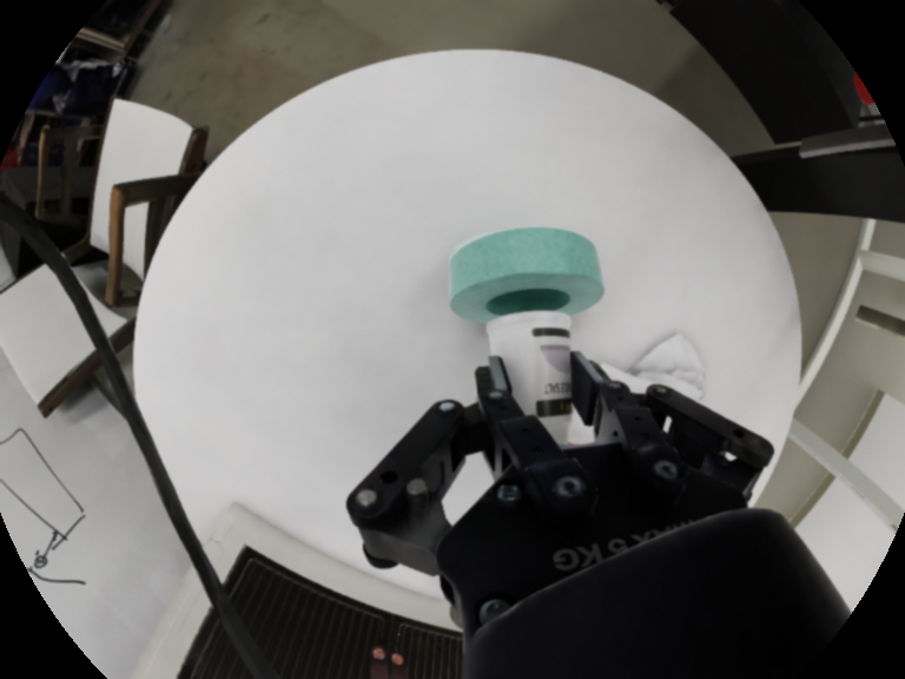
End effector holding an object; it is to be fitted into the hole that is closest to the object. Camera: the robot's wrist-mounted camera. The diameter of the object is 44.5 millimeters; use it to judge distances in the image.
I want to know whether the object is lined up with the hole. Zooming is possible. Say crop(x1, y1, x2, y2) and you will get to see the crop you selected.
crop(450, 260, 630, 440)
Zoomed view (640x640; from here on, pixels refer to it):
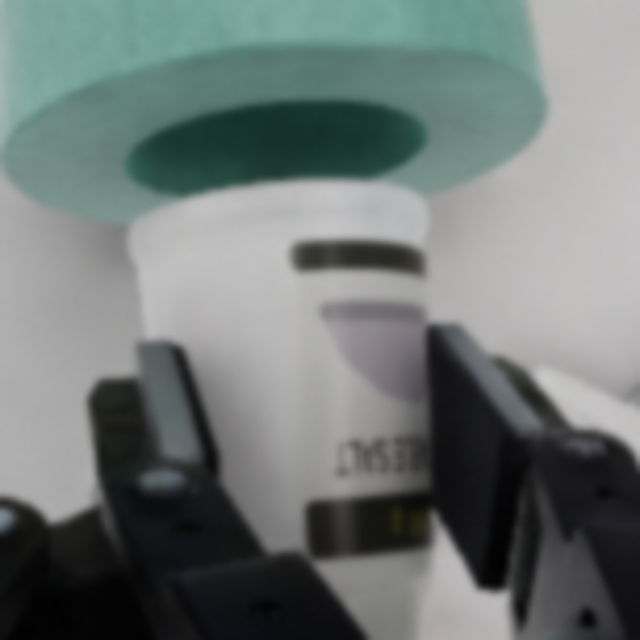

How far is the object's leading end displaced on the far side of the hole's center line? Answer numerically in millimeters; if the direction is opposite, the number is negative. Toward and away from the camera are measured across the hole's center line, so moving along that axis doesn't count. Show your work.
Leading end at [277, 215], hole at [276, 156]
Gap along the axis ≈ 8.3 mm
Pushed straight in, it lands at [271, 161]
Its miss has a component of 5.1 px to the far side
Scale that way ≈ 2.07 px/mm
Offset = 5.1 / 2.07 = 2.5 mm
Answer: +2.5

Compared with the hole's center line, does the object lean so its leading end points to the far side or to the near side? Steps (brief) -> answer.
If it were straight, the object would be seen about 75° from end-on
It's seen about 77° from end-on
Its rear end leans 77 - 75 = 2° to the far side, so its leading end points to the near side
Answer: near side
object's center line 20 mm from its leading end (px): [287, 352]
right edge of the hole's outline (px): [428, 140]
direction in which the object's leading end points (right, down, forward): [-0.04, -0.98, 0.18]
